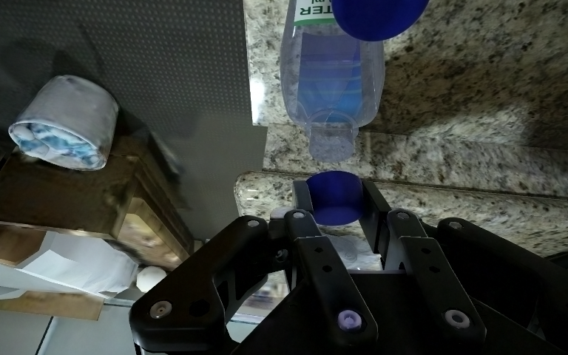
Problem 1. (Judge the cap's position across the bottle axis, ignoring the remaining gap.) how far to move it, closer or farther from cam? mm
closer, 2.4 mm

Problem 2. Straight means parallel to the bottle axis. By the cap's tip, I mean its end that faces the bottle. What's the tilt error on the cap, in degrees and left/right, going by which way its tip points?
5.2° left

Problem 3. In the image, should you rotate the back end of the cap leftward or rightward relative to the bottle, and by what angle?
Leftward, 5.2°

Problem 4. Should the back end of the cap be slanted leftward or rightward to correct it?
It should be slanted leftward.

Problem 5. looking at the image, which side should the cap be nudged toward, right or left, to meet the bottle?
left

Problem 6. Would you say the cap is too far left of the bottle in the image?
No

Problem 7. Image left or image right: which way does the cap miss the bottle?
Image right
